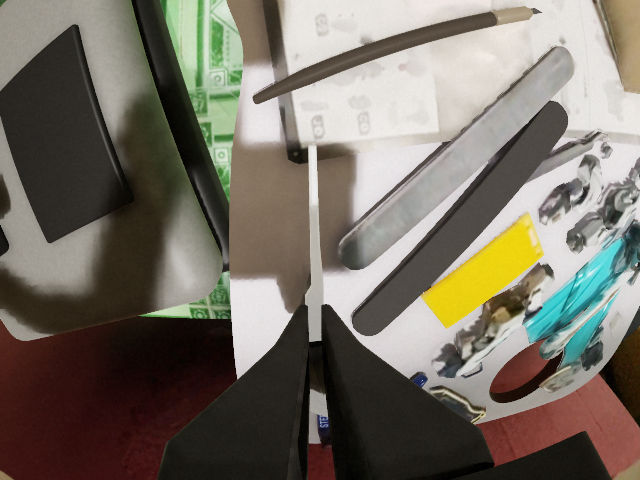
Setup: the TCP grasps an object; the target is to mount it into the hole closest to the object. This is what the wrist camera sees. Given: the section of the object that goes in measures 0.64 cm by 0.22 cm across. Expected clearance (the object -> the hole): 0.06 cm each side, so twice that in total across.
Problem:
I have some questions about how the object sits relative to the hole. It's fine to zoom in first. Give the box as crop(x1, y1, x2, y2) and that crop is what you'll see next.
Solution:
crop(260, 260, 360, 360)
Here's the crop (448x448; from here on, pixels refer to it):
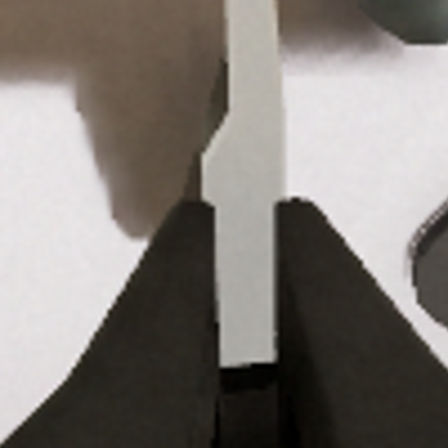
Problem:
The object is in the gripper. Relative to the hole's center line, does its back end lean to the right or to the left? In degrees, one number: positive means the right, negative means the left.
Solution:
10
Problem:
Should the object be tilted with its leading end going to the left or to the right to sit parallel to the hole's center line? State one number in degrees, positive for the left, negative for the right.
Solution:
-10
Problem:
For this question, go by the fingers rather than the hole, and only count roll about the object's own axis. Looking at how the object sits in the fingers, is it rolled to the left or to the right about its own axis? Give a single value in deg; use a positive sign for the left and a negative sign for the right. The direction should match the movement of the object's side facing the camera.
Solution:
-5
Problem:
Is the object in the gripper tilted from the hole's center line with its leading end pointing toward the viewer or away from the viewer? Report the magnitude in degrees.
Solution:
Away, 5°
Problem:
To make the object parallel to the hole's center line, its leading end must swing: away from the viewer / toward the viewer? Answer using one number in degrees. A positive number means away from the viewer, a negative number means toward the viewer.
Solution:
-5
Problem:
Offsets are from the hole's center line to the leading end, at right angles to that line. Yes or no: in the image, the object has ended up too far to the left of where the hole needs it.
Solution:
No
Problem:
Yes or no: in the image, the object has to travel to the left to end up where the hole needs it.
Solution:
Yes
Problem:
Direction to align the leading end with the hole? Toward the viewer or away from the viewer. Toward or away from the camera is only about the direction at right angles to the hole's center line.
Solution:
Away
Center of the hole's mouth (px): (233, 379)
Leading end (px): (247, 360)
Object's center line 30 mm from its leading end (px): (236, 63)
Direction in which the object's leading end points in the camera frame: [0.02, 0.89, 0.45]
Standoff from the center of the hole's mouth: 2.6 mm
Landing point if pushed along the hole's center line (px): (254, 381)
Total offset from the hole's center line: 2.0 mm
